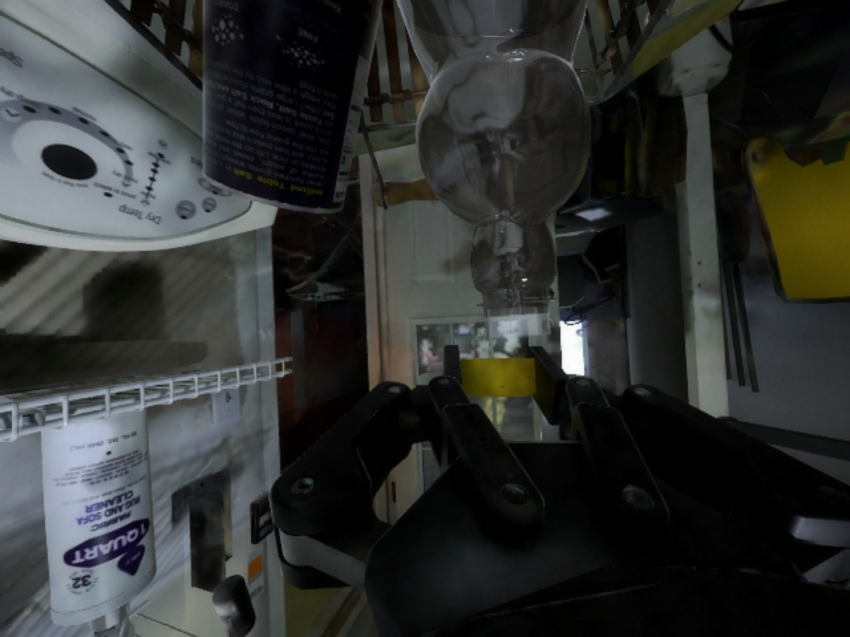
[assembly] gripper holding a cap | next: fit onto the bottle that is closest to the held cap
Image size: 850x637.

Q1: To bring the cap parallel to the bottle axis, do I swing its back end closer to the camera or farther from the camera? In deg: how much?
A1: farther, 8°
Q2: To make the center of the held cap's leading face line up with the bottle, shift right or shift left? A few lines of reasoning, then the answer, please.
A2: Leading end at (496, 359), bottle at (516, 336)
Gap along the axis ≈ 10.7 mm
Pushed straight on, it lands at (495, 336)
Its miss has a component of 21.7 px left
Scale that way ≈ 2.21 px/mm
Offset = 21.7 / 2.21 = 9.8 mm
So: right
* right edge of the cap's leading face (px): (534, 359)
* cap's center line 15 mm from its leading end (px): (497, 391)
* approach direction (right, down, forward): [-0.05, -1.00, 0.03]
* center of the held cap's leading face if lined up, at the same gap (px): (518, 359)
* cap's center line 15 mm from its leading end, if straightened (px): (498, 391)
